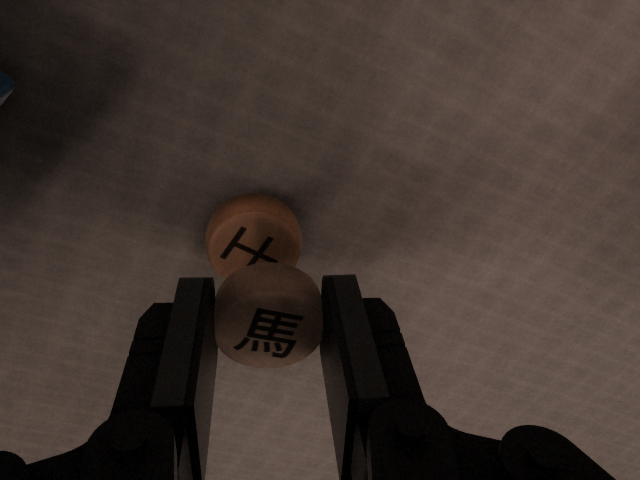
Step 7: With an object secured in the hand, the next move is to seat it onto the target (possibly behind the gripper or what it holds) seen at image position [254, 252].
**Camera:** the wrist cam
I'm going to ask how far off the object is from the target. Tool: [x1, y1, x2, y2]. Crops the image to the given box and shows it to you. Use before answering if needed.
[140, 180, 380, 420]
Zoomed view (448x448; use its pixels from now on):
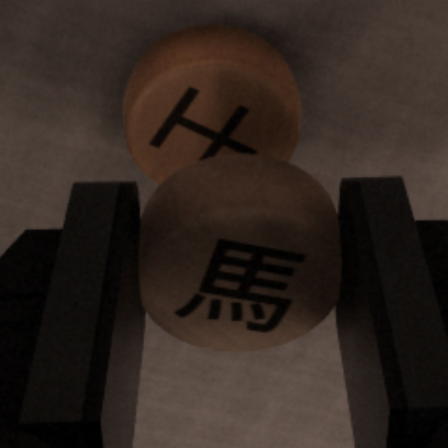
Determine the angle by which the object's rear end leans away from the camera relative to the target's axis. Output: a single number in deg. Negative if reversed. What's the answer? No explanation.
1
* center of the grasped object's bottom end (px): (239, 225)
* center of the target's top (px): (213, 135)
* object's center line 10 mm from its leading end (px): (241, 284)
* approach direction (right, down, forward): [-0.11, -0.59, 0.80]
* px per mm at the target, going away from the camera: 5.7
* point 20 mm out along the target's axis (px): (215, 233)
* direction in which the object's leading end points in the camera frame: [-0.09, -0.61, 0.79]
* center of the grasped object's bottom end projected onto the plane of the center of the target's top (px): (235, 131)
